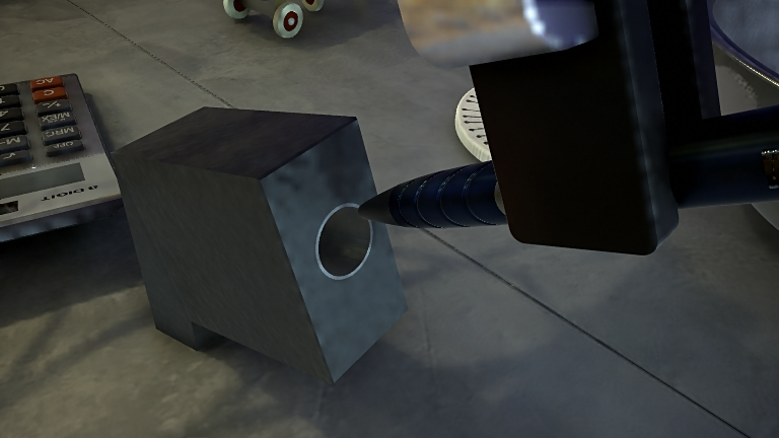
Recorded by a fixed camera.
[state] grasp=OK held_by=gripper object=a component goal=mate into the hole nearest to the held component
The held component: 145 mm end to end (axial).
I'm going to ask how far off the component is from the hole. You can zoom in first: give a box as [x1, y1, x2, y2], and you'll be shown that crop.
[250, 60, 530, 340]
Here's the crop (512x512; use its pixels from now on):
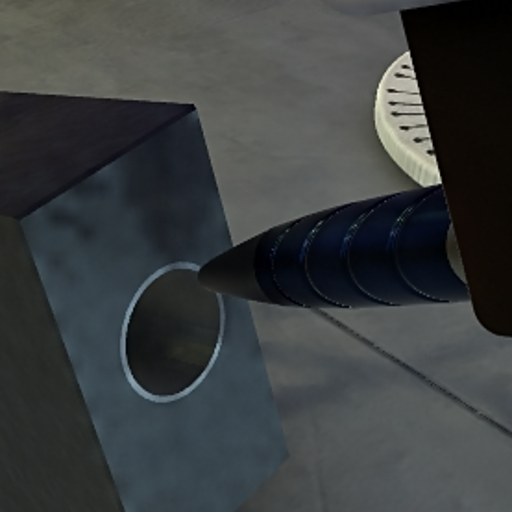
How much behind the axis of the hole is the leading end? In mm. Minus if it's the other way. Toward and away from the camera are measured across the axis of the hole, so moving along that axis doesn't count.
-5.3
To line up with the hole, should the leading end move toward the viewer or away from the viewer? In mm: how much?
5.3 mm away
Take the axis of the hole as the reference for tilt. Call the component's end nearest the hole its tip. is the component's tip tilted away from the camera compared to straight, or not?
yes
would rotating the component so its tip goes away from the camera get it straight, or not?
no
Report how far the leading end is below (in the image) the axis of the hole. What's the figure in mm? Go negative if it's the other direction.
-7.3
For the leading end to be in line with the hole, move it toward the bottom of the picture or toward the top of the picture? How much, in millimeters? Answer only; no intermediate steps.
7.3 mm down
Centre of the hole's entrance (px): (175, 332)
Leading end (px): (207, 276)
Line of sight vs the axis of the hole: 47.2°
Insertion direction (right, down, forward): [-0.76, -0.15, 0.63]
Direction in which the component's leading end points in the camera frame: [-0.62, 0.07, 0.78]
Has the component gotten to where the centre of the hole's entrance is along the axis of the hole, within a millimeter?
No
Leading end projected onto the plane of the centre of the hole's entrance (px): (158, 267)
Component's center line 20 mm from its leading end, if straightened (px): (347, 304)
